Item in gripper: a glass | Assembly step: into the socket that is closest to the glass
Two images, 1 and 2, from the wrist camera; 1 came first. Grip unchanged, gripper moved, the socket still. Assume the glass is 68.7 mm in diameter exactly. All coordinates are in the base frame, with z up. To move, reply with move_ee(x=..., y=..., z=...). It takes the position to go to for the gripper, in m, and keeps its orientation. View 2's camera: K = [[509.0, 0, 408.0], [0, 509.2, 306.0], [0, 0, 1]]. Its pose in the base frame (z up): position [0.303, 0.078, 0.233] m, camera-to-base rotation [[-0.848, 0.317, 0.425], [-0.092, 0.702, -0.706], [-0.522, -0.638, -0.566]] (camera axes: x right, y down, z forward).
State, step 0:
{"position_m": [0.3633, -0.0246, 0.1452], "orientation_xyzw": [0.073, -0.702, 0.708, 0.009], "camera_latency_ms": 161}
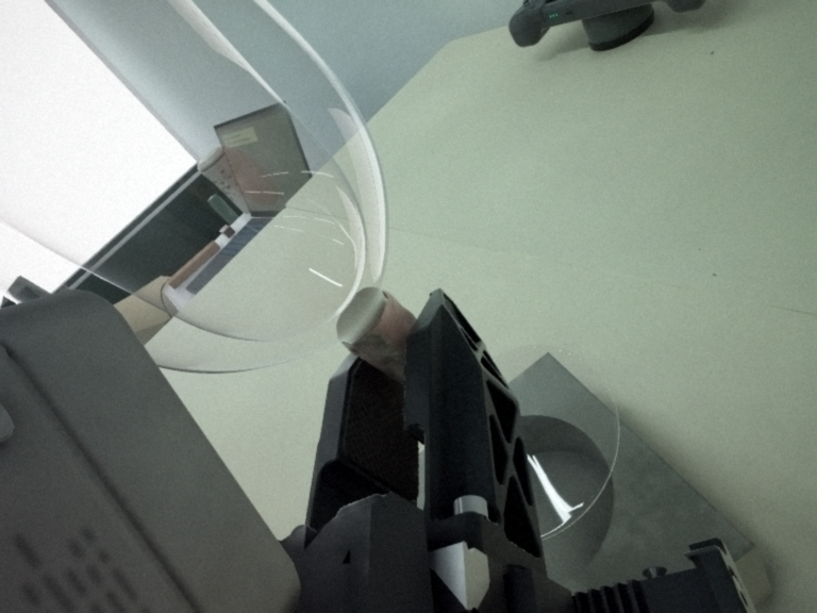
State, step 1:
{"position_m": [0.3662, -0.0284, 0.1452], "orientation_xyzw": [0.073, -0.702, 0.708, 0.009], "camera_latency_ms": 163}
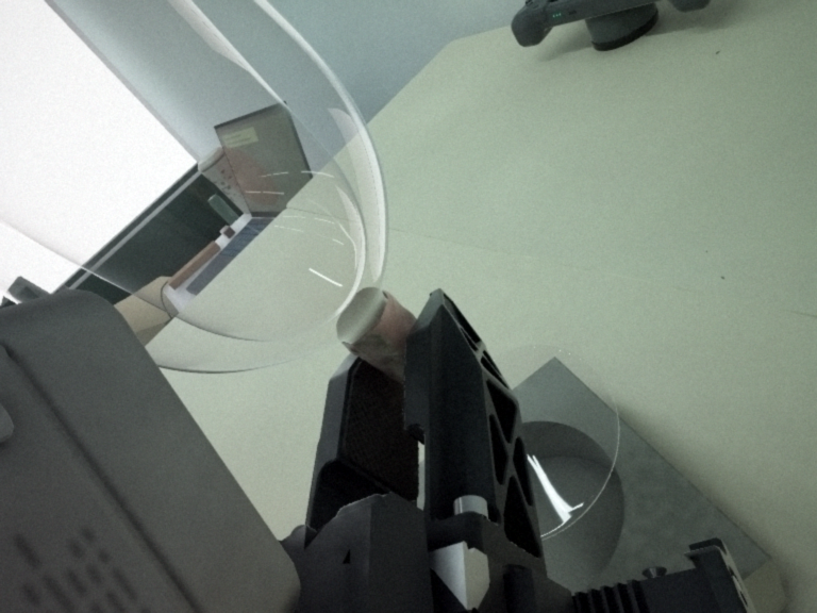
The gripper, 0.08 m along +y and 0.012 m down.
move_ee(x=0.3662, y=0.0516, z=0.1332)
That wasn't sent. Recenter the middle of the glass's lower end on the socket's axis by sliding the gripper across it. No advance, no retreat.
move_ee(x=0.3805, y=-0.0262, z=0.1452)
